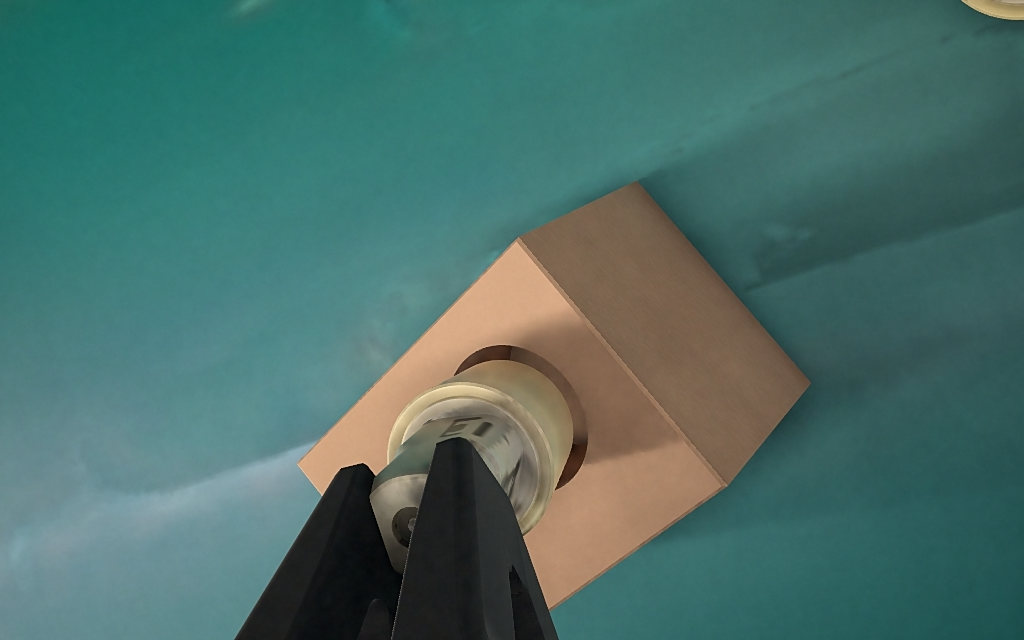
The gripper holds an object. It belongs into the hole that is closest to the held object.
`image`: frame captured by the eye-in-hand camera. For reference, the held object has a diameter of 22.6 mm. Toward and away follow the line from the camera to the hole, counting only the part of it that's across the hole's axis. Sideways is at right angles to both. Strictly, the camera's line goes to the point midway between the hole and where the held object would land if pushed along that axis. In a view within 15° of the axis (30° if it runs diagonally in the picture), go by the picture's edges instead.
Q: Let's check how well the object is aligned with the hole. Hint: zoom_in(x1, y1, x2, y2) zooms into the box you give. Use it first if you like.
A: zoom_in(350, 210, 670, 530)
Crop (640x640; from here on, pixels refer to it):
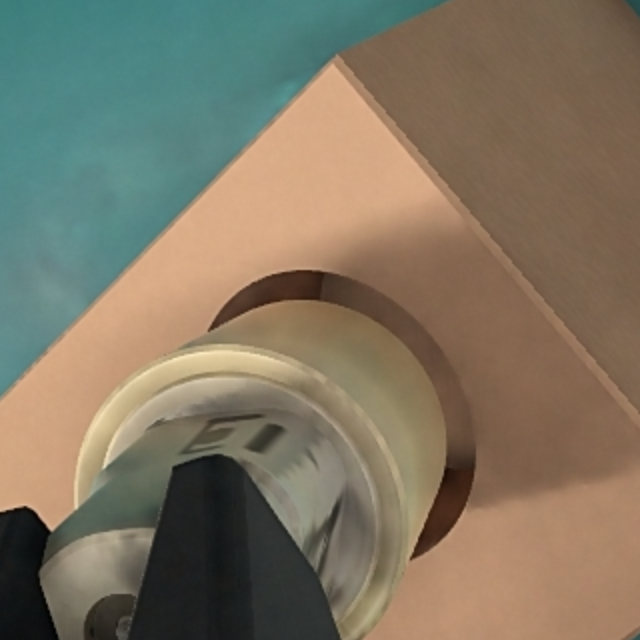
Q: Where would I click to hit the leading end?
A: (312, 432)
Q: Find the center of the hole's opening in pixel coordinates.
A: (331, 421)
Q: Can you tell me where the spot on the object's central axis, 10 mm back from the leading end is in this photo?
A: (276, 472)
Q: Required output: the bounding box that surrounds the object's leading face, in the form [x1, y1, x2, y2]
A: [182, 297, 447, 565]
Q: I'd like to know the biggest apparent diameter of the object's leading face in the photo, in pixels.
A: 279 px
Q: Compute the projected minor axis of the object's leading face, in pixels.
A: 253 px
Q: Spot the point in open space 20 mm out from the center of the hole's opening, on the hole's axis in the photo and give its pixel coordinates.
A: (189, 527)
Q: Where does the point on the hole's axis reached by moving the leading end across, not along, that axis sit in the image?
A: (295, 448)
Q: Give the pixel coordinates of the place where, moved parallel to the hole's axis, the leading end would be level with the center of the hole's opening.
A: (348, 406)
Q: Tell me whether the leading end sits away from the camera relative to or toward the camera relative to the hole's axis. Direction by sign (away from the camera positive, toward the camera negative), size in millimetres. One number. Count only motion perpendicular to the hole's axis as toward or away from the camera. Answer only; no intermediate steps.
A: -2.1
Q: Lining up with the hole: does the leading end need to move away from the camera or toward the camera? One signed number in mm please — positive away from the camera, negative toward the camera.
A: 2.1
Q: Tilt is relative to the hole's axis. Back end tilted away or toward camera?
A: toward
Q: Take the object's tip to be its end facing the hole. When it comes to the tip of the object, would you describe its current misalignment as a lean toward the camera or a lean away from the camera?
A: Away
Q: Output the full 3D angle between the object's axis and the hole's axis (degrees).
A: 17 degrees
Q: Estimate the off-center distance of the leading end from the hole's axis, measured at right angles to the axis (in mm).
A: 2.1 mm
